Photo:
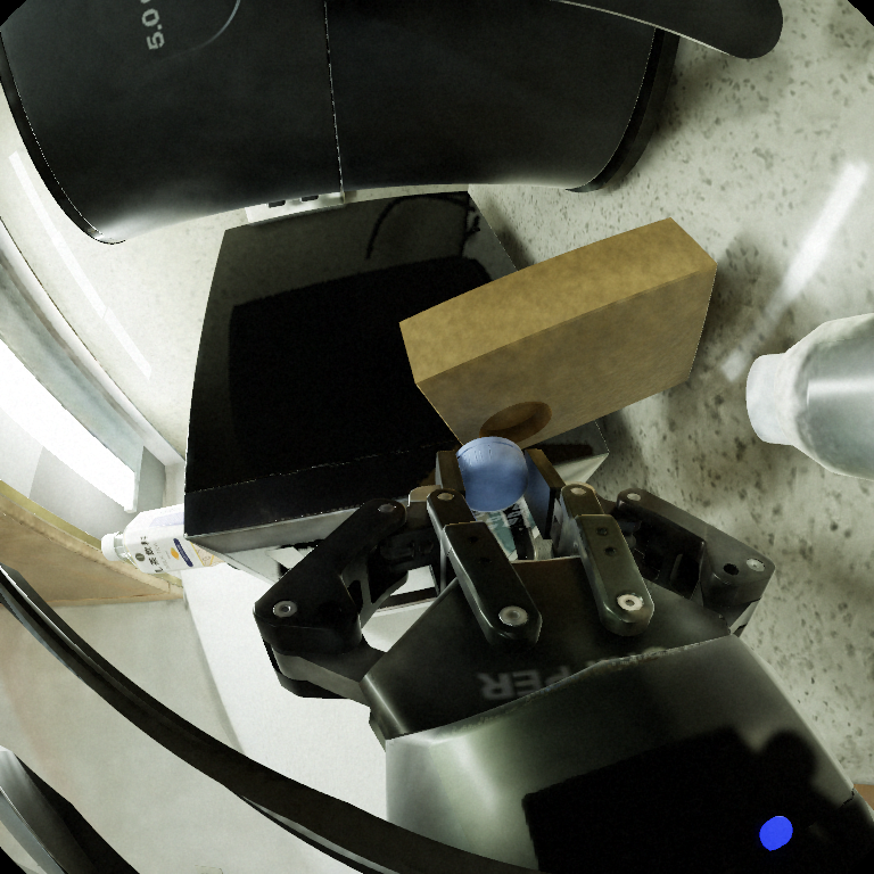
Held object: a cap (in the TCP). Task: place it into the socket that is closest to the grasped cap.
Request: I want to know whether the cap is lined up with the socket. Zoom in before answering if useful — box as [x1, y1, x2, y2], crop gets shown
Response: [310, 300, 560, 550]
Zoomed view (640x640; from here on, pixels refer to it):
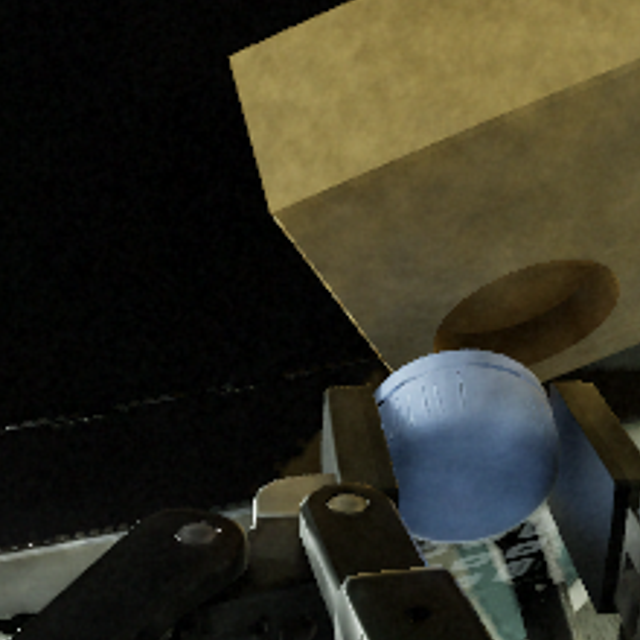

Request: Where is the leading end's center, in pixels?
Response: [454, 424]

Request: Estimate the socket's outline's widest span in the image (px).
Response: 198

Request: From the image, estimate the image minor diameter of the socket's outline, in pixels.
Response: 93

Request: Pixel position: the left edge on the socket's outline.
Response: [433, 355]

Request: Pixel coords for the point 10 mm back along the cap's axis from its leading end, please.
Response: [463, 466]

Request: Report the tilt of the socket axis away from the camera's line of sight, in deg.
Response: 62

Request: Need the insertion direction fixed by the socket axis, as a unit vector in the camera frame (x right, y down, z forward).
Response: [-0.23, -0.84, 0.49]

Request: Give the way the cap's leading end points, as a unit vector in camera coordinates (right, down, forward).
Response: [-0.05, -0.62, 0.78]

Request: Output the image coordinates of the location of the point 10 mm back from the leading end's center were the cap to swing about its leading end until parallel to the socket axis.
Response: [472, 477]

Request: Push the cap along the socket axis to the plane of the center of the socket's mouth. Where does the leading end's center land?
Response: [430, 350]

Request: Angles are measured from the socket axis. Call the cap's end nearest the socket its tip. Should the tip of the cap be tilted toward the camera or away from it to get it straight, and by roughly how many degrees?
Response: Toward the camera, 23°

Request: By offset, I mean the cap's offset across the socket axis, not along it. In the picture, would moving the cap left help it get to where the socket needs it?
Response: No

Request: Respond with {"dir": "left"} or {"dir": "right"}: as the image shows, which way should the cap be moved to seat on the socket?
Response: {"dir": "right"}

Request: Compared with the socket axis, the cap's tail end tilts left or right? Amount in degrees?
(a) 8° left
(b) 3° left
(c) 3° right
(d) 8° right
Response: b

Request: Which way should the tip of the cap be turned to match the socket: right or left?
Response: Left
